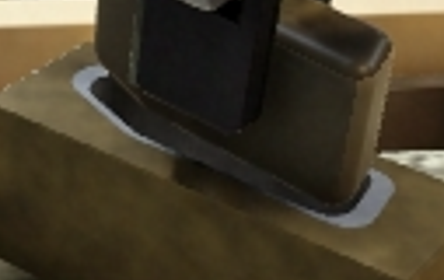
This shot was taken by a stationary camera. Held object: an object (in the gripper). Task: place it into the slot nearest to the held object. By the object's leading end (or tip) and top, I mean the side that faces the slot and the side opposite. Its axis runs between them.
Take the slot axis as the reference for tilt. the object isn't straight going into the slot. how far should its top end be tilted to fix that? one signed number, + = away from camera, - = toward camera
+7°
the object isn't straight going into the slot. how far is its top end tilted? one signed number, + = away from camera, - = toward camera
-7°
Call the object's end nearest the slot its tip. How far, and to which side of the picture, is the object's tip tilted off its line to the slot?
3° to the left
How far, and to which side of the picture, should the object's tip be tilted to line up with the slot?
3° to the right
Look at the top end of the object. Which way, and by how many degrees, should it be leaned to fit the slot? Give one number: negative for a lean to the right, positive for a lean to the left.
+3°
